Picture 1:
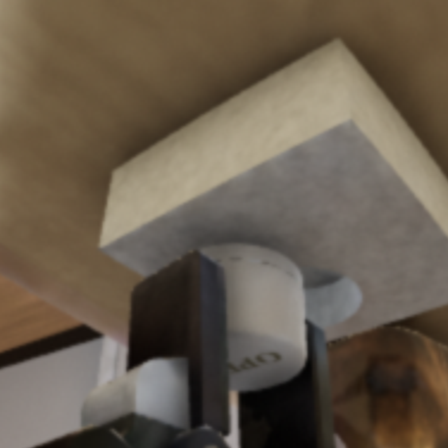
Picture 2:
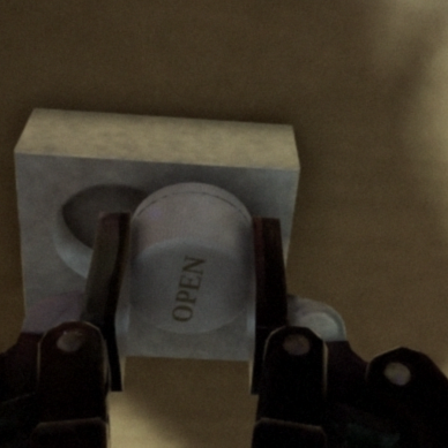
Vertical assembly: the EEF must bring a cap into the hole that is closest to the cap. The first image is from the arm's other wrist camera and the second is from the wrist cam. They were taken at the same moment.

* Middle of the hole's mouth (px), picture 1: (298, 301)
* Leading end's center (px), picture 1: (234, 283)
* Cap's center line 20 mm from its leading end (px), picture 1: (236, 361)
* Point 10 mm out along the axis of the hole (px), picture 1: (299, 337)
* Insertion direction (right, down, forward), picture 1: [0.05, -0.87, 0.49]
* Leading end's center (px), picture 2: (192, 232)
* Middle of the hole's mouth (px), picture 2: (115, 236)
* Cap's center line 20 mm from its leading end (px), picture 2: (188, 286)
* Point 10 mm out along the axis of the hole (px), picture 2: (110, 259)
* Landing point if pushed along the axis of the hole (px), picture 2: (192, 226)
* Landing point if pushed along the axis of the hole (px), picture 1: (234, 273)
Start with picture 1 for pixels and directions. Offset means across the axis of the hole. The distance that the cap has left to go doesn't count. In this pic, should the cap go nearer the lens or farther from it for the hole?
Farther
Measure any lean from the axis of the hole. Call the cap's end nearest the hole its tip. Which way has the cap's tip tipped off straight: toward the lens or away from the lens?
Away from the lens, by 2°.
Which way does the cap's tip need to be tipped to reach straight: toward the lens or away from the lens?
Toward the lens, by 2°.
